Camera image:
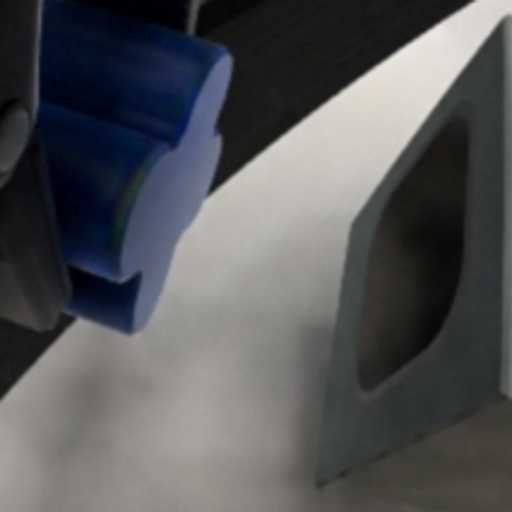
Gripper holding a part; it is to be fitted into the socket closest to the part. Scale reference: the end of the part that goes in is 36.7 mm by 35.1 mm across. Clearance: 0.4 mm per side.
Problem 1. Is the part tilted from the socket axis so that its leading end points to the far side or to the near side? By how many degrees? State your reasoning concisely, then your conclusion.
If it were straight, the part would be seen about 94° from end-on
It's seen about 103° from end-on
Its back end leans 103 - 94 = 9° to the far side, so its leading end points to the near side
=> near side, 9°
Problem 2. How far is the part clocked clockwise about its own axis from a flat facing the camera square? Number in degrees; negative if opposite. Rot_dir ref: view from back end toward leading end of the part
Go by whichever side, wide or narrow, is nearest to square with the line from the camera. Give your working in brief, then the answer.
Across its leading end, its midline runs from (125, 308) to (227, 107)
Square to the camera, that would run from (139, 319) to (226, 75)
So it's rolled about 32° counterclockwise
=> -32
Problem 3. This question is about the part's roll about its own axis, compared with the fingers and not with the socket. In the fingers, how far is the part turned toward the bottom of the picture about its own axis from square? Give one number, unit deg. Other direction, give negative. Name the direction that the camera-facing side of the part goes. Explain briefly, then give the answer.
Across its leading end, its midline runs from (125, 308) to (227, 107)
Square in the fingers, that would run from (125, 307) to (227, 108)
So it's rolled about 1° toward the bottom of the picture
=> +1
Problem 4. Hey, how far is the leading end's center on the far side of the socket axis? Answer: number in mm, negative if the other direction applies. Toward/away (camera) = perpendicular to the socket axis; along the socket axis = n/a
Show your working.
Leading end at (179, 196), socket at (407, 254)
Gap along the axis ≈ 34.3 mm
Pushed straight in, it lands at (402, 261)
Its miss has a component of 3.7 px to the far side
Scale that way ≈ 2.05 px/mm
Offset = 3.7 / 2.05 = 1.8 mm
=> +1.8
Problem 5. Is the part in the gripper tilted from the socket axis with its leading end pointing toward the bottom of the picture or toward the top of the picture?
down
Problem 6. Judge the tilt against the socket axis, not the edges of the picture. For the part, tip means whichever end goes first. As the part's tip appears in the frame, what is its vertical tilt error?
Tip tilted down
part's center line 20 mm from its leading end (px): (58, 156)
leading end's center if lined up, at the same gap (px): (180, 188)
